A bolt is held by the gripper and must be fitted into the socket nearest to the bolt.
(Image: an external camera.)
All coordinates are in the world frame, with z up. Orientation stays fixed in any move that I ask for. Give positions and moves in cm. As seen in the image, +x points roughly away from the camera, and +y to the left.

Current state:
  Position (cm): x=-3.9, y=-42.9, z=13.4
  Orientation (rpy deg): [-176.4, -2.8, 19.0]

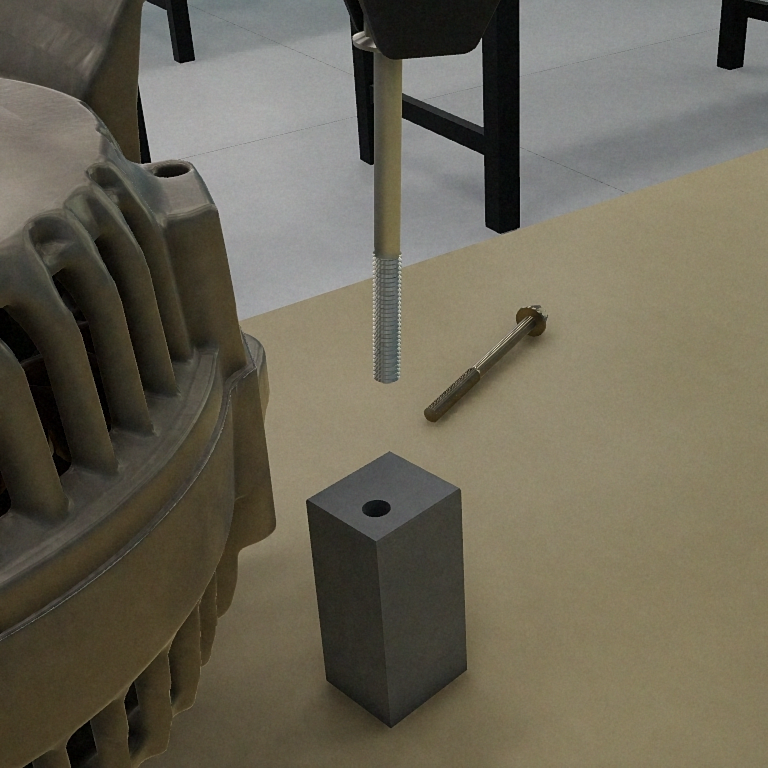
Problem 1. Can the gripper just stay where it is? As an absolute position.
x=-3.9, y=-42.9, z=13.4
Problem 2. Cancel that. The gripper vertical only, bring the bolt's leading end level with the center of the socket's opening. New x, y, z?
x=-3.9, y=-42.9, z=10.5
